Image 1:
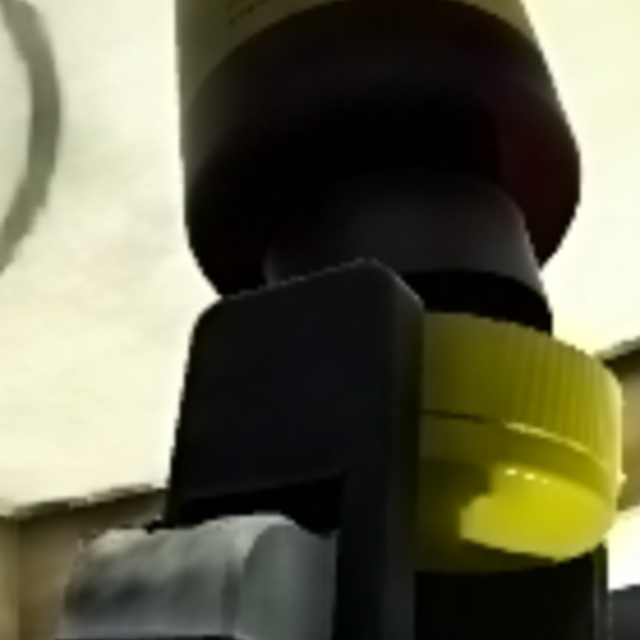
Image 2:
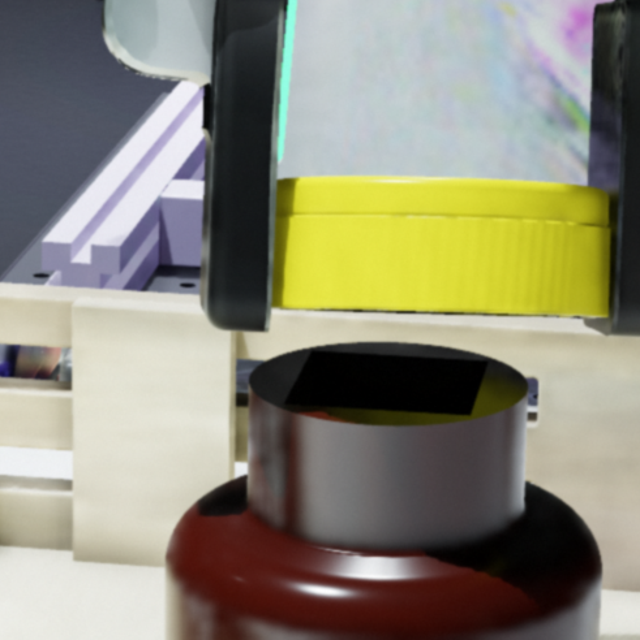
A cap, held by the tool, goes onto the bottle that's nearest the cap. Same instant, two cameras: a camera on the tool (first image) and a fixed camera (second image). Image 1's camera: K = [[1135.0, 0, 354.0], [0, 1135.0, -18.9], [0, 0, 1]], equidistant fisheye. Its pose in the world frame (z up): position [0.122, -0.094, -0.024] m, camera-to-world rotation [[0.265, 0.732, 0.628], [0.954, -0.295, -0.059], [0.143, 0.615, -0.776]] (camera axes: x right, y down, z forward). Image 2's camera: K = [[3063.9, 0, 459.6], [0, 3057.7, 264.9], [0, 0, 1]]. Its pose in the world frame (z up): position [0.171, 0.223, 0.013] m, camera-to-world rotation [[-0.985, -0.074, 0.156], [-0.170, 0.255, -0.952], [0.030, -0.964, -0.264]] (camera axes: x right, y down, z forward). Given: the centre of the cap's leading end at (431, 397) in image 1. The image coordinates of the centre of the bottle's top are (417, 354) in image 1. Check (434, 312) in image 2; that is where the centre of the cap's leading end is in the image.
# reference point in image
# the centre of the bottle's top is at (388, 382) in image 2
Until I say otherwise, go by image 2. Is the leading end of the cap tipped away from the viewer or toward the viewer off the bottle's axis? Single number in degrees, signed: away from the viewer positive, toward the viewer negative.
-17
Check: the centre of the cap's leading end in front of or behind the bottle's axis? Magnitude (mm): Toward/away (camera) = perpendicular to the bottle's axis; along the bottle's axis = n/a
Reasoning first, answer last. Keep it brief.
Image 2: leading end at (434, 312), bottle at (388, 382)
Image 1: leading end at (431, 397), bottle at (417, 354)
Let g be the gap along the axis, d the offset away from image 2's camera, and s the offset to the right in image 2
s ≈ 4.9 mm
In image 2 it looks 8.0 mm out along the axis: 0.95 g + 0.3 d = 8.0
In image 1 it looks 0.4 mm across the axis (right is positive): -0.96 d - 0.29 s = 0.4
Solving: g = 9.0 mm, d = -1.9 mm
Final answer: 1.9 mm in front
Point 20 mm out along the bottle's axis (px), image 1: (451, 509)
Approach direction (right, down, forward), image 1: [-0.14, -0.61, 0.78]
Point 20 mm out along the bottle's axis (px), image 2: (392, 213)
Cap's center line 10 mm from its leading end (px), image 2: (436, 224)
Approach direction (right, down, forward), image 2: [-0.03, 0.96, 0.26]
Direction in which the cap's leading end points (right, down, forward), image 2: [-0.03, 1.00, -0.02]
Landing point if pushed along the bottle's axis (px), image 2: (431, 388)
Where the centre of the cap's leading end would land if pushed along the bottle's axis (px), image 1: (416, 329)
